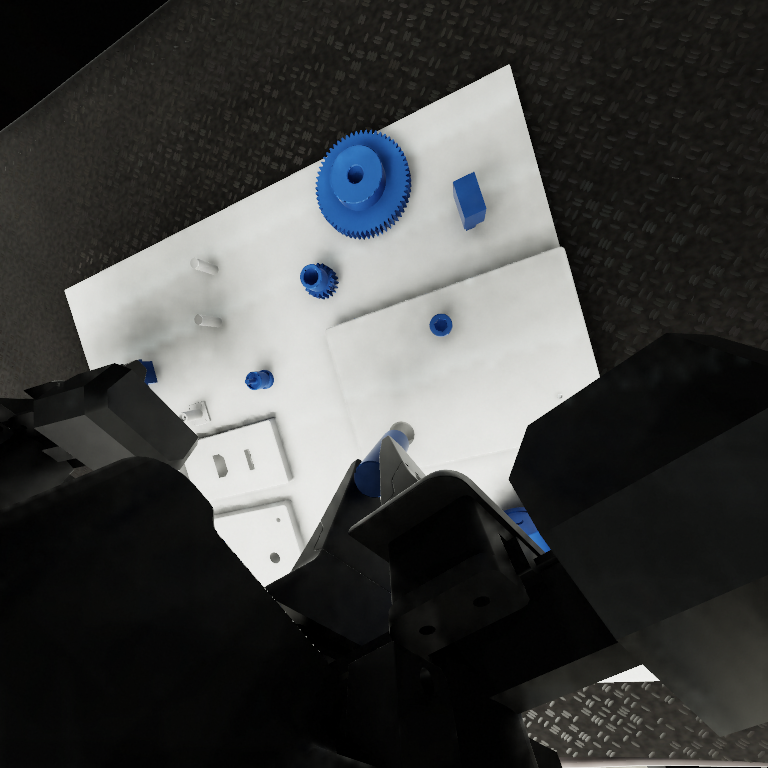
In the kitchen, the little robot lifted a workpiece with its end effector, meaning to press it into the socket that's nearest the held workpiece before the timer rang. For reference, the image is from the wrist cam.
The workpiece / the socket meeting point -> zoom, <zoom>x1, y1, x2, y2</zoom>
<zoom>350, 410, 450, 510</zoom>
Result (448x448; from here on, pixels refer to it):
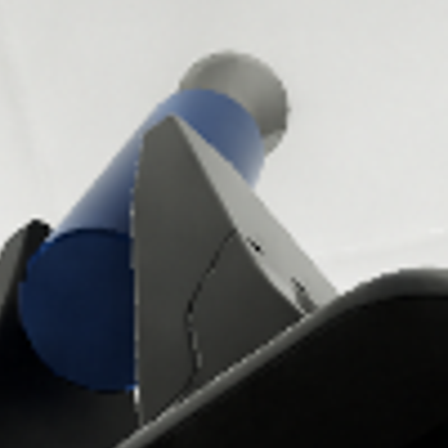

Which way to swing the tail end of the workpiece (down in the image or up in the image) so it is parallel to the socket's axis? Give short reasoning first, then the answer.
Leading end at [202, 149]
30 mm back along its center line: [146, 236]
If it were straight, that would be at [145, 229]
The difference has a component of 7.3 px down in the image
At about 9.21 px/mm, that's 7.3 / 9.21 = 0.8 mm
Its tail end leans asin(0.8 / 30) = 2° that way, so its leading end points up in the image
Answer: up

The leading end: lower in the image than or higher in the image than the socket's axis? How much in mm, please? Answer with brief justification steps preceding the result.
Leading end at [202, 149], socket at [231, 108]
Gap along the axis ≈ 27.7 mm
Pushed straight in, it lands at [240, 96]
Its miss has a component of 12.6 px up in the image
Scale that way ≈ 6.74 px/mm
Offset = 12.6 / 6.74 = 1.9 mm
Answer: 1.9 mm higher
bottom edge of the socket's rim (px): [231, 164]
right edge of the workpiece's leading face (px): [265, 153]
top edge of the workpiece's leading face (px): [202, 87]
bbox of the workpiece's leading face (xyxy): [140, 88, 265, 210]
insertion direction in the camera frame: [0.23, -0.10, 0.97]
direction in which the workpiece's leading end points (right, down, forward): [0.23, -0.12, 0.97]
